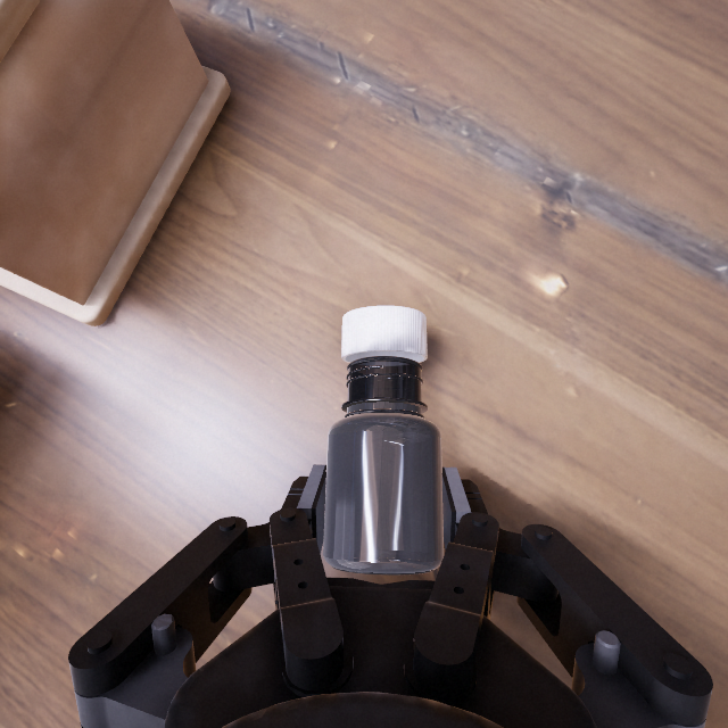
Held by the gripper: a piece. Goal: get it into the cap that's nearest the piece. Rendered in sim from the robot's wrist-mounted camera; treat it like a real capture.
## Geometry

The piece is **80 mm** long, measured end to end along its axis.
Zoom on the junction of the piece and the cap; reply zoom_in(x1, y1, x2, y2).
zoom_in(140, 290, 480, 630)
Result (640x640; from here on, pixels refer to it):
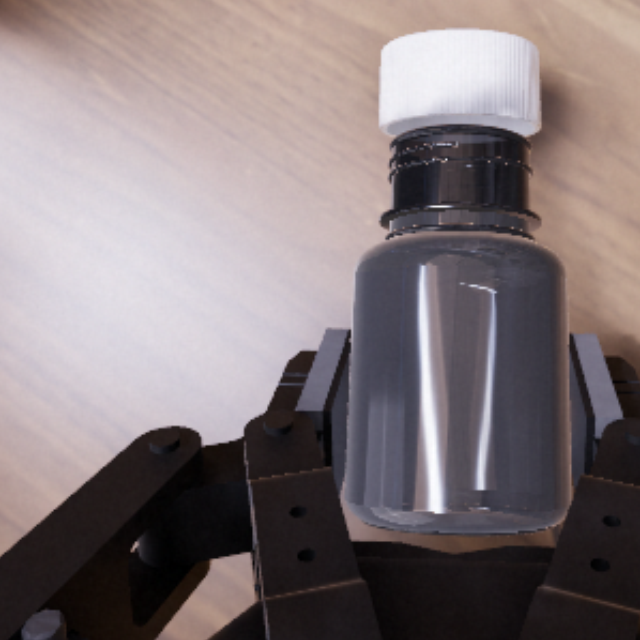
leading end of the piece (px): (460, 144)
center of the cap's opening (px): (459, 129)
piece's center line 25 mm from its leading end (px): (459, 252)
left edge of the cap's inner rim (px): (385, 130)
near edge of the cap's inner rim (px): (459, 113)
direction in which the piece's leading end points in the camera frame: [0.02, -0.96, 0.29]
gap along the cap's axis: 3.1 mm
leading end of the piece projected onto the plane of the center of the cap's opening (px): (460, 131)
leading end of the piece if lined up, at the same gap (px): (459, 142)
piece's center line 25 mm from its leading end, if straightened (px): (460, 253)

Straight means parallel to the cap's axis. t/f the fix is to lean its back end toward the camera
false

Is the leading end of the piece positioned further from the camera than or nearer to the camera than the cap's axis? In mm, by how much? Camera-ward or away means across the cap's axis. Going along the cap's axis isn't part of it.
Unclear from this view: somewhere between 2.0 mm nearer and 9.0 mm further. A closer look or another angle would help.
